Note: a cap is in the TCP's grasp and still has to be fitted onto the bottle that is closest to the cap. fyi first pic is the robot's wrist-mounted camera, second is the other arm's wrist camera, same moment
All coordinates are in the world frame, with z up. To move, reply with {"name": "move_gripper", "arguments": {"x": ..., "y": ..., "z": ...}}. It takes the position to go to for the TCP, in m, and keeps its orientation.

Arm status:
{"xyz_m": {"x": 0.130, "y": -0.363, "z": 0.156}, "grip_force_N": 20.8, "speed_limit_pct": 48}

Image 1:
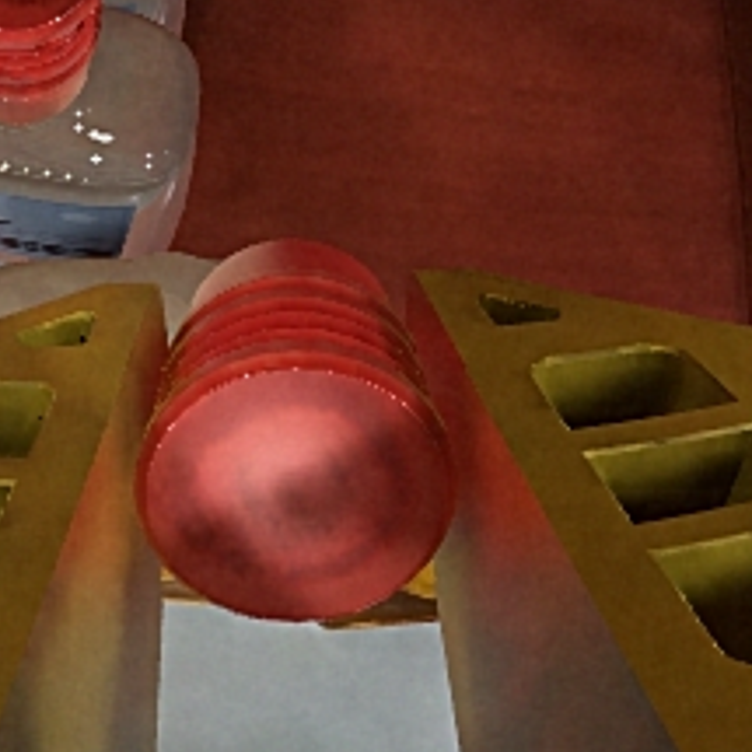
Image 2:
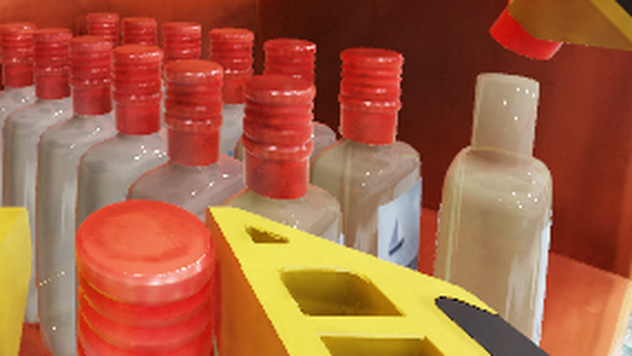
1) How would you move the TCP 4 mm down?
{"name": "move_gripper", "arguments": {"x": 0.130, "y": -0.363, "z": 0.152}}
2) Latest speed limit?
48%
